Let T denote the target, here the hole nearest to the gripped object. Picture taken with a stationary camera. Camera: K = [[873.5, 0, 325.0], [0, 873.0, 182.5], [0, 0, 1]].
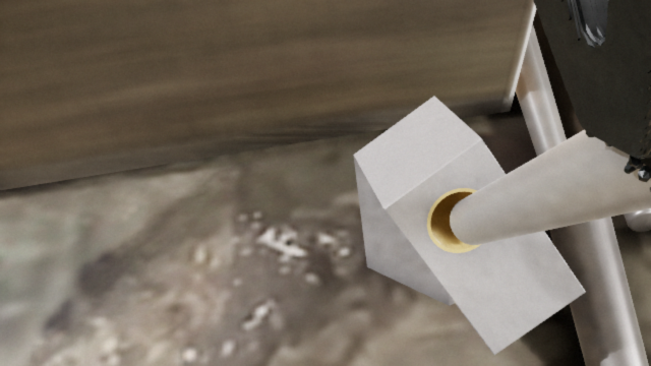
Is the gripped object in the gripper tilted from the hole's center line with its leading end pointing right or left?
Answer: left
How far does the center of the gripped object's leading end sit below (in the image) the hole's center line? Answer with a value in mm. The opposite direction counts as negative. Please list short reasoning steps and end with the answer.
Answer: Leading end at (471, 221), hole at (460, 220)
Gap along the axis ≈ 9.5 mm
Pushed straight in, it lands at (459, 206)
Its miss has a component of 14.3 px up in the image
Scale that way ≈ 4.1 px/mm
Offset = 14.3 / 4.1 = 3.5 mm
Answer: -3.5
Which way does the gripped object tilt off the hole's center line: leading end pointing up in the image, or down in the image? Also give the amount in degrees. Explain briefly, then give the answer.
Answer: Leading end at (471, 221)
50 mm back along its center line: (571, 183)
If it were straight, that would be at (558, 330)
The difference has a component of 132.8 px up in the image
At about 5.68 px/mm, that's 132.8 / 5.68 = 23.4 mm
Its tail end leans asin(23.4 / 50) = 28° that way, so its leading end points down in the image
Answer: 28° down
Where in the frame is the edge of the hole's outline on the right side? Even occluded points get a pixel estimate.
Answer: (491, 219)
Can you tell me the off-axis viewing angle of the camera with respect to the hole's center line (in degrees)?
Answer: 27
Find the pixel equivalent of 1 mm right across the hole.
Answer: 4.2
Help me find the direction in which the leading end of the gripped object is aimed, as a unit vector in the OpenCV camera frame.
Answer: [-0.16, 0.17, 0.97]
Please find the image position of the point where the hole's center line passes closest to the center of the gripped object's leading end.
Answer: (473, 236)
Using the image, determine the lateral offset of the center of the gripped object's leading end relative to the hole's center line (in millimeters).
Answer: 3.5
